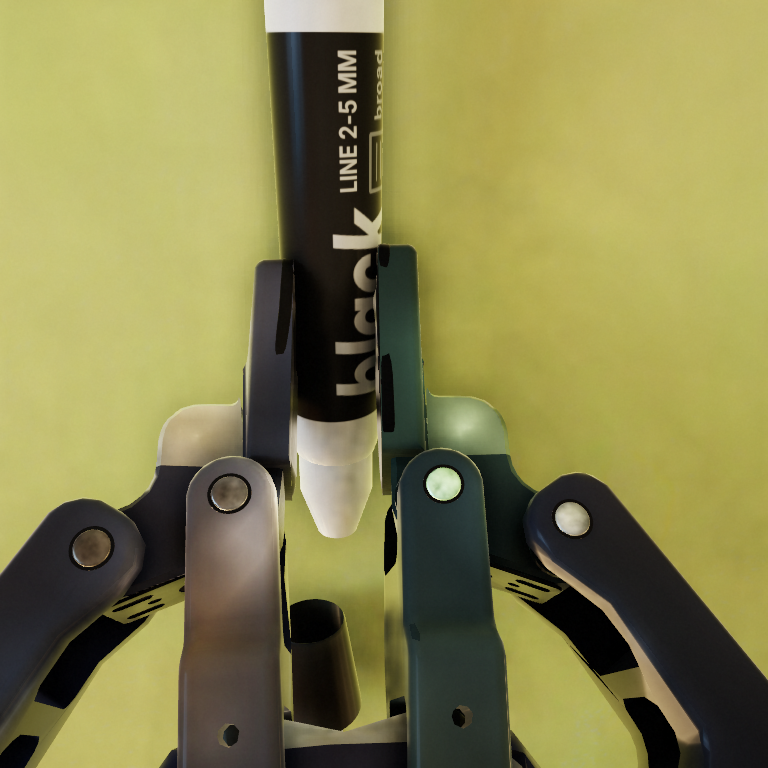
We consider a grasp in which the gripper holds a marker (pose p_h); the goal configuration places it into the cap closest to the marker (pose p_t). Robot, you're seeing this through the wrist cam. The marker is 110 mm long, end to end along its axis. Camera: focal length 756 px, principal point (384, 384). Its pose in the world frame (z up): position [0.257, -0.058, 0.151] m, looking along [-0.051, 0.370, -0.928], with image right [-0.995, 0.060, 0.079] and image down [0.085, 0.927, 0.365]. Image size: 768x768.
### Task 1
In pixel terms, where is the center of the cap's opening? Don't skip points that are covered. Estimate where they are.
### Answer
(309, 621)
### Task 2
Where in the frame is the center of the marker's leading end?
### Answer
(337, 526)
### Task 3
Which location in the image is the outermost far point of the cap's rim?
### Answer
(308, 600)
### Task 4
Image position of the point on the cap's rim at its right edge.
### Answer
(343, 616)
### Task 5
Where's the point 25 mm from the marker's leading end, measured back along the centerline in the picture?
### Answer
(334, 418)
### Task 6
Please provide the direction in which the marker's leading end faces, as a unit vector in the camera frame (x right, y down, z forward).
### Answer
[-0.01, 0.91, 0.41]
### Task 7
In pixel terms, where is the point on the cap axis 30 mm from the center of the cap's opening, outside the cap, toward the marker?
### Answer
(295, 499)
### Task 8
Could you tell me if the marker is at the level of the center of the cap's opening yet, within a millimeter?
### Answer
no
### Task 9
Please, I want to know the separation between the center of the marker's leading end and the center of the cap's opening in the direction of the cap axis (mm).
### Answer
23
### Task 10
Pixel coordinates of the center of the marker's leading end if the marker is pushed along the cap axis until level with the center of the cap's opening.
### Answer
(346, 618)
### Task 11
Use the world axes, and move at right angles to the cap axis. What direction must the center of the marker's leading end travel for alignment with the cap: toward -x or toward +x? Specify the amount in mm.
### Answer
8 mm +x
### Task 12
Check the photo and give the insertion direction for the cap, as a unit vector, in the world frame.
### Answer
[0.00, 1.00, 0.02]
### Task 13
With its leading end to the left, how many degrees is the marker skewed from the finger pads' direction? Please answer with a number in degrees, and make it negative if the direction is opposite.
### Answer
-1
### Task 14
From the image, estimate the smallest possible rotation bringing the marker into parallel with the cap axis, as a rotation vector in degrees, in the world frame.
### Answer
[4, 0, 4]
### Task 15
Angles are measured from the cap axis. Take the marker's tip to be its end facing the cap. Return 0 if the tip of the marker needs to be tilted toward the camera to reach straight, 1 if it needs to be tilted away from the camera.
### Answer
0
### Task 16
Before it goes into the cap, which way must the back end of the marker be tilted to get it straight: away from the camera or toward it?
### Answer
The back end must be tilted 4° away from the camera.
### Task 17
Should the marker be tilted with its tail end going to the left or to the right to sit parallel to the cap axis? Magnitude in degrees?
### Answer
3 degrees left
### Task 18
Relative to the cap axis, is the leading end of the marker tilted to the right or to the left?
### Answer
left
